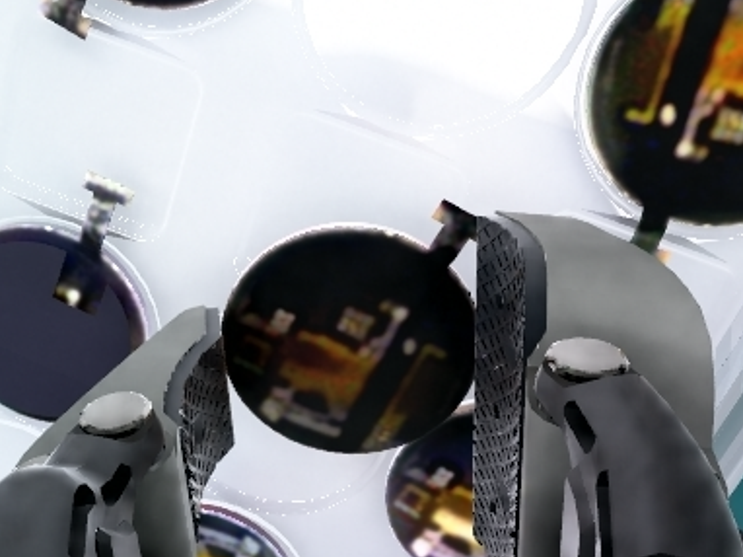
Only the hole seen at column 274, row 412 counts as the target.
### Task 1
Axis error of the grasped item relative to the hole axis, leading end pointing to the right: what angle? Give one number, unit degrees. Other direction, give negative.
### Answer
-5
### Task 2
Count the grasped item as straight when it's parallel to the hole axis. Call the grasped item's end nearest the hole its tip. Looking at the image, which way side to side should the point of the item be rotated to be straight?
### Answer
Right
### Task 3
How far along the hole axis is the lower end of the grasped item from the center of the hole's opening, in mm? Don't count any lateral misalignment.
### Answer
11 mm
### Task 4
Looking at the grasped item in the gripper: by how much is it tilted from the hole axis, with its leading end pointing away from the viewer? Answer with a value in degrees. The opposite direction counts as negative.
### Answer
-3
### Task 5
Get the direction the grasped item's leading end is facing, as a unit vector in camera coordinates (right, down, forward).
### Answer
[0.07, -0.39, 0.92]
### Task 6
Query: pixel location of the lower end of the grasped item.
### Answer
[349, 340]
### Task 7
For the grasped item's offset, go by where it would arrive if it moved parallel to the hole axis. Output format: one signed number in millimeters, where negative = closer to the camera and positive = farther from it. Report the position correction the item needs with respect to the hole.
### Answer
26
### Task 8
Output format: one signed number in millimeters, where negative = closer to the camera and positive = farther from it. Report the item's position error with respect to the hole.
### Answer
-26
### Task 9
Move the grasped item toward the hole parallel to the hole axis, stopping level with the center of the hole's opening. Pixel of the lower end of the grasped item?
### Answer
[353, 314]
